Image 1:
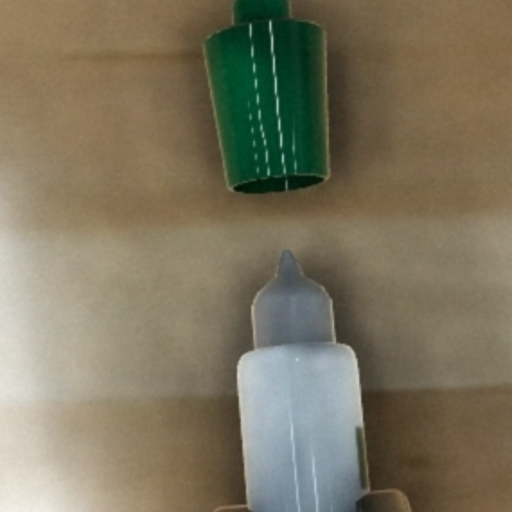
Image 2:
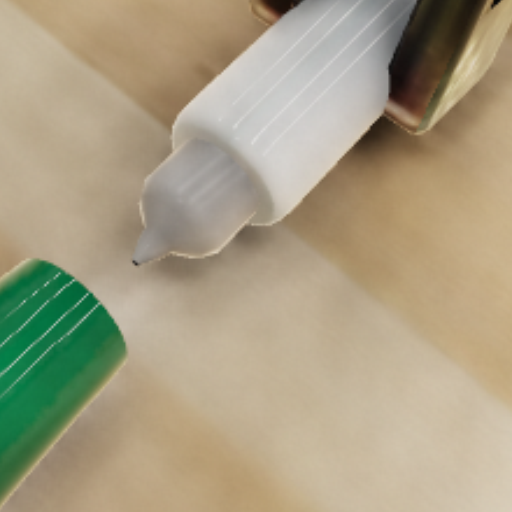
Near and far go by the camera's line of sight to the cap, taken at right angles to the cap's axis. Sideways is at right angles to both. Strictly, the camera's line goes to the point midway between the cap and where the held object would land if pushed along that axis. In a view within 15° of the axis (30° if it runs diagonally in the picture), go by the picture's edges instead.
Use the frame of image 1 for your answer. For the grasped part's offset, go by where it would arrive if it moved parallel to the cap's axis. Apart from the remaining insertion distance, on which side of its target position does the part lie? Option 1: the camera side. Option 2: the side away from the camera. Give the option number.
2

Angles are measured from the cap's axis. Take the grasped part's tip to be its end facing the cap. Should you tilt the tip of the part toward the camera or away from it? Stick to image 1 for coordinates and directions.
toward

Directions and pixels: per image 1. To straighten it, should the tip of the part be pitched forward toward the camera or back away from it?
The tip should be pitched forward toward the camera.

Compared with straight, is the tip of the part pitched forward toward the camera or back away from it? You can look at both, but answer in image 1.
The tip is pitched back away from the camera.
